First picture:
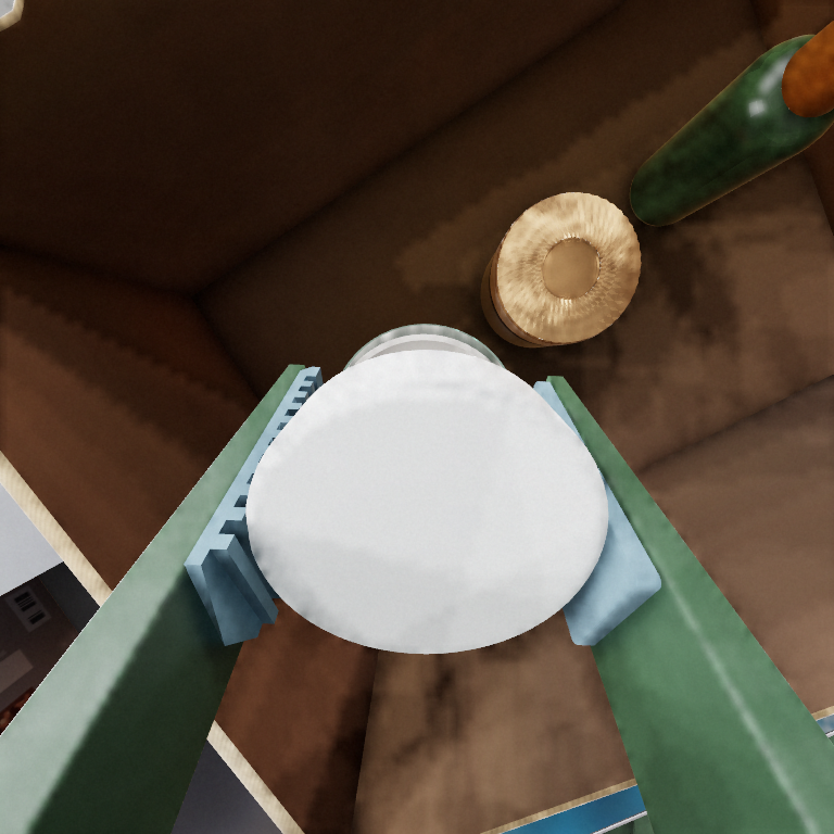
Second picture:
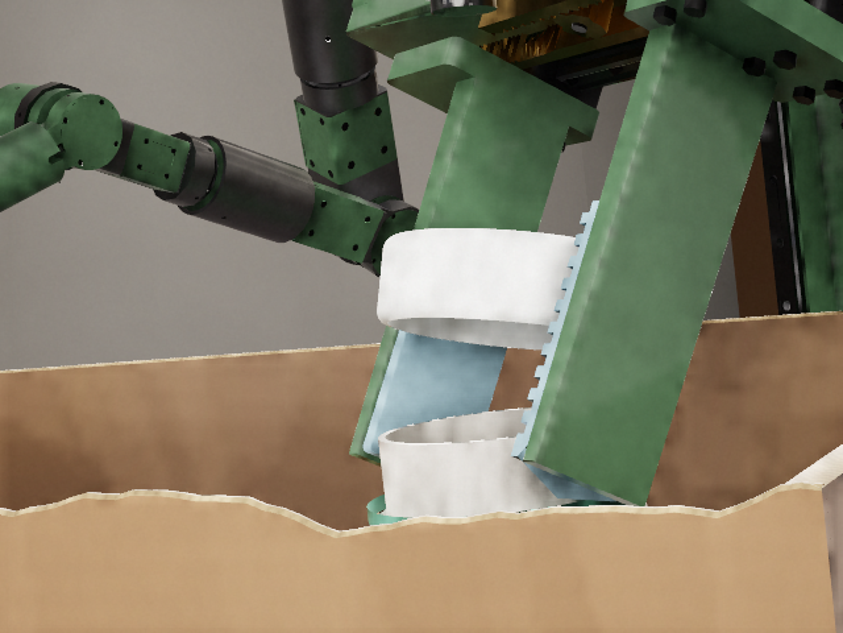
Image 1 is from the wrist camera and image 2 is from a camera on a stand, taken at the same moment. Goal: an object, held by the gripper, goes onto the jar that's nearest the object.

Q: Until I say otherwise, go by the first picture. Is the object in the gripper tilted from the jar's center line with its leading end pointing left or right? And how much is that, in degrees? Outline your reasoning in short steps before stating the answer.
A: Leading end at [424, 484]
10 mm back along its center line: [425, 524]
If it were straight, that would be at [423, 508]
The difference has a component of 1.6 px right
At about 6.5 px/mm, that's 1.6 / 6.5 = 0.2 mm
Its rear end leans asin(0.2 / 10) = 1° that way, so its leading end points left
=> left, 1 degree
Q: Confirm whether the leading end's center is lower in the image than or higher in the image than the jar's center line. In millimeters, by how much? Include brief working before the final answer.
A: Leading end at [424, 484], jar at [423, 431]
Gap along the axis ≈ 15.2 mm
Pushed straight on, it lands at [425, 459]
Its miss has a component of 27.9 px down in the image
Scale that way ≈ 4.24 px/mm
Offset = 27.9 / 4.24 = 6.6 mm
=> lower, 6.6 mm
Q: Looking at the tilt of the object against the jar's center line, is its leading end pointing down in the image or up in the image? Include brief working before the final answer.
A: Leading end at [424, 484]
10 mm back along its center line: [425, 524]
If it were straight, that would be at [423, 508]
The difference has a component of 16.2 px down in the image
At about 6.05 px/mm, that's 16.2 / 6.05 = 2.7 mm
Its rear end leans asin(2.7 / 10) = 16° that way, so its leading end points up in the image
=> up
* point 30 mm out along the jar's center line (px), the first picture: [420, 479]
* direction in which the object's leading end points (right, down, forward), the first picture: [0.01, -0.43, 0.90]
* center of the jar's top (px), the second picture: [496, 424]
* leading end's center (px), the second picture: [514, 335]
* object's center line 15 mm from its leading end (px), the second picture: [521, 254]
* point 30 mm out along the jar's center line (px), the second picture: [477, 259]
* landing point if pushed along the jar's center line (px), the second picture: [523, 418]
